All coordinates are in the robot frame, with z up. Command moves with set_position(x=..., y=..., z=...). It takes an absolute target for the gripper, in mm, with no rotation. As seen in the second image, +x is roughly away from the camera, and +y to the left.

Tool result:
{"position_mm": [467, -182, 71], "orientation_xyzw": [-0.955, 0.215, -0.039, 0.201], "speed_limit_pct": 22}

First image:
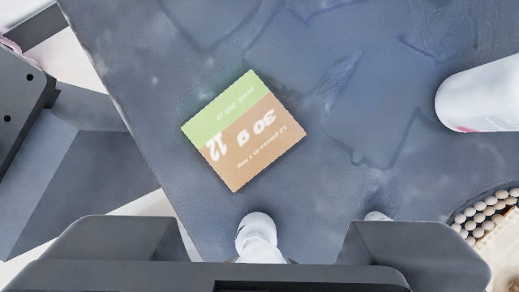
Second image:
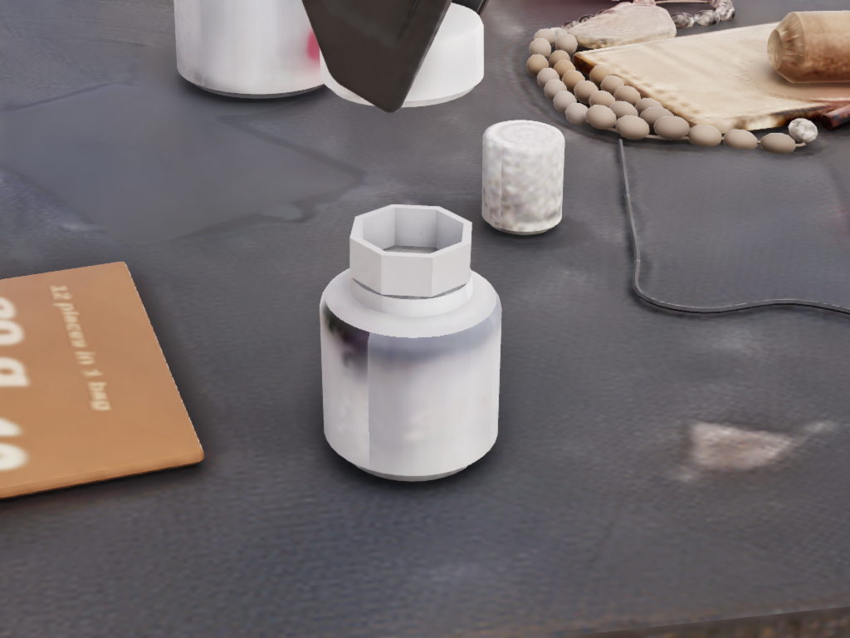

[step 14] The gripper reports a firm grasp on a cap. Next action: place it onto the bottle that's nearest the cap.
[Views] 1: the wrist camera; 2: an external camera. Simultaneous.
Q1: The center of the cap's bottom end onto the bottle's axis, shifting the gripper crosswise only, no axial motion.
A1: set_position(x=461, y=-183, z=71)

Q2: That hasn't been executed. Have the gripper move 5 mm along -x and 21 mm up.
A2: set_position(x=462, y=-182, z=92)
